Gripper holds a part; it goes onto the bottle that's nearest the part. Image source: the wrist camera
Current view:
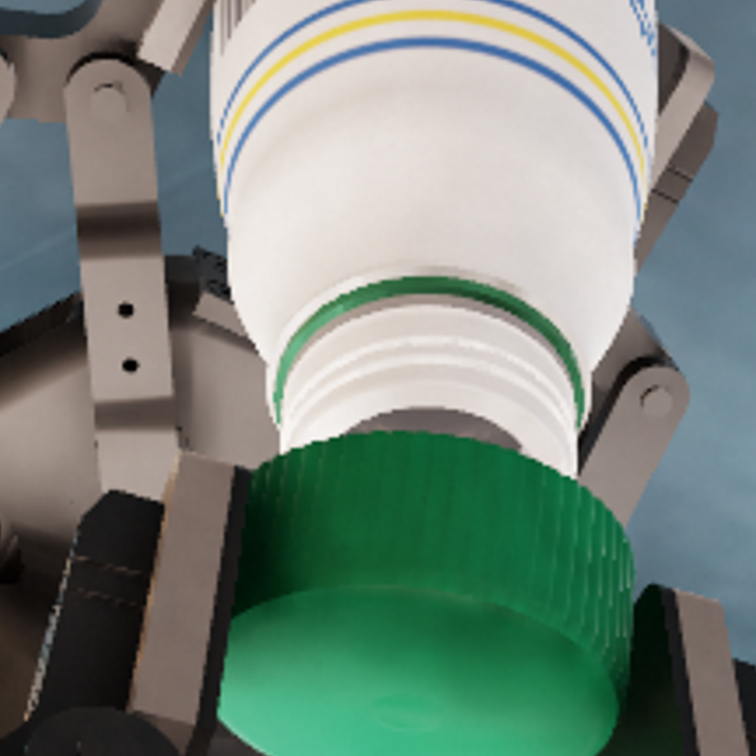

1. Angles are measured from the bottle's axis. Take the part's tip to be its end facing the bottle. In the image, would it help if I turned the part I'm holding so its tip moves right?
No
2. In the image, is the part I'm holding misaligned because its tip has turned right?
Yes
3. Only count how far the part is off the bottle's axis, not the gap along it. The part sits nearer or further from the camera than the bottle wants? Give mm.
Nearer, 19.8 mm.
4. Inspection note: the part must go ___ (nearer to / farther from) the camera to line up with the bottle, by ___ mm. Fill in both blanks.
Farther from, 19.8 mm
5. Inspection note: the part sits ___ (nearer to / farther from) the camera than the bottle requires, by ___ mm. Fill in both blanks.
Nearer to, 19.8 mm
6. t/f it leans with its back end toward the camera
false
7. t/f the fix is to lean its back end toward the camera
true
